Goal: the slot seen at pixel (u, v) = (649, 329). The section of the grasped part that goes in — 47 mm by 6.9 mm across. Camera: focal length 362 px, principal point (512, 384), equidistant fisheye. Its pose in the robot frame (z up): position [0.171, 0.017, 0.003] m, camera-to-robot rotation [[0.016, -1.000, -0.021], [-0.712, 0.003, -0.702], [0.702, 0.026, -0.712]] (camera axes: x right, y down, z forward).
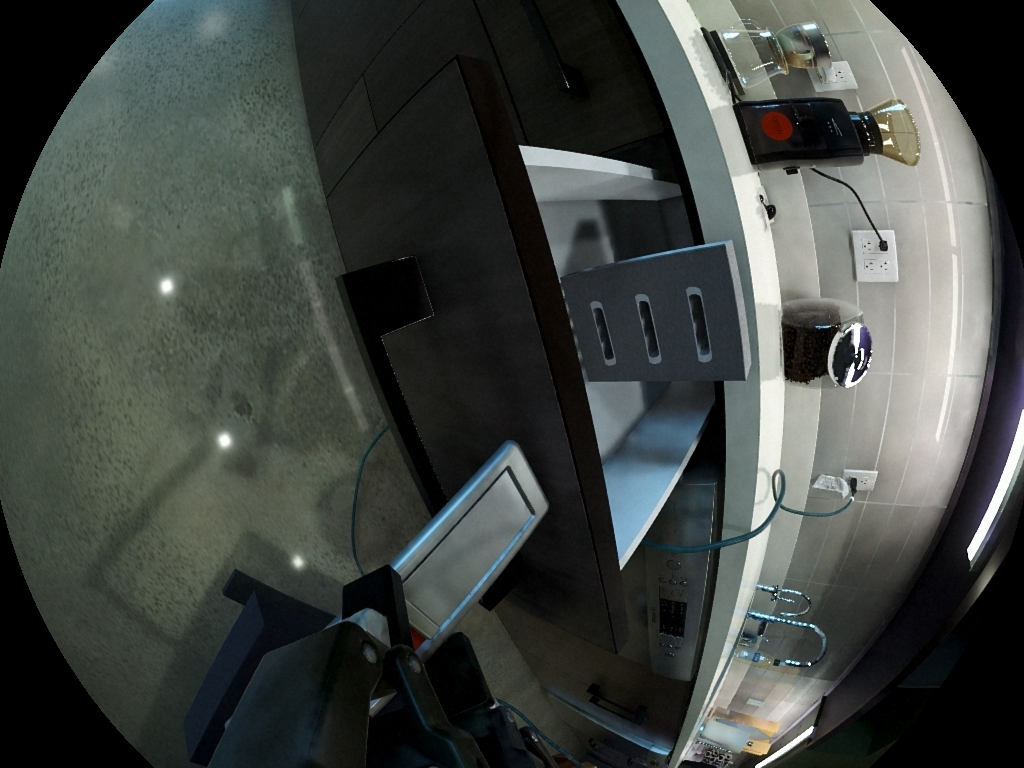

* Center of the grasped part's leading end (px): (532, 473)
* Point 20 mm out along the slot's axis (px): (640, 337)
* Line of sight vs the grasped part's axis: 61 degrees
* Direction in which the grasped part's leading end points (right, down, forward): [0.58, -0.55, 0.61]
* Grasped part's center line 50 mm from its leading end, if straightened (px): (455, 539)
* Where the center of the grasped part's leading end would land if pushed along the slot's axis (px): (663, 346)
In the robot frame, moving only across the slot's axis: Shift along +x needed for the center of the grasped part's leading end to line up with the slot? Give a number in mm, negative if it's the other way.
+13.5
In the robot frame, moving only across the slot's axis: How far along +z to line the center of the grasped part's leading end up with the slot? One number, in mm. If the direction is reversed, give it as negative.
-10.9
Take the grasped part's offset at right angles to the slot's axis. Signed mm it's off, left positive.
-15.6 mm
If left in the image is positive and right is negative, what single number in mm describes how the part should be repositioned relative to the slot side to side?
+15.6 mm
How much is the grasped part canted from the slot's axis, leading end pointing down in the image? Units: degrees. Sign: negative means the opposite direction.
-7
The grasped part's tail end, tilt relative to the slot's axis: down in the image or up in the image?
Down
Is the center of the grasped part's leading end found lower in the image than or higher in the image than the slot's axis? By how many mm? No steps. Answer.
Lower, 9.8 mm
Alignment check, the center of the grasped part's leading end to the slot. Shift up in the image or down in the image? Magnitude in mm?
Up, 9.8 mm
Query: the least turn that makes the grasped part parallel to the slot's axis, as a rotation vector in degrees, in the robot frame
[-2, -1, -9]
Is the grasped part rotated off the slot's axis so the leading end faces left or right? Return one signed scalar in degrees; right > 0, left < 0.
-5
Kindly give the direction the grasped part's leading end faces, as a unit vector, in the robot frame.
[0.55, -0.84, -0.04]
